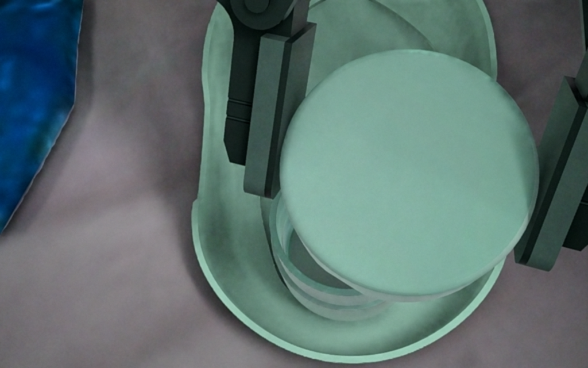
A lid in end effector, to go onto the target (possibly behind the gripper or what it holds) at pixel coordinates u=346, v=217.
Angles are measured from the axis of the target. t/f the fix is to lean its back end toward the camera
false
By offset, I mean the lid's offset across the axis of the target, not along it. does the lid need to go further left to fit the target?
yes
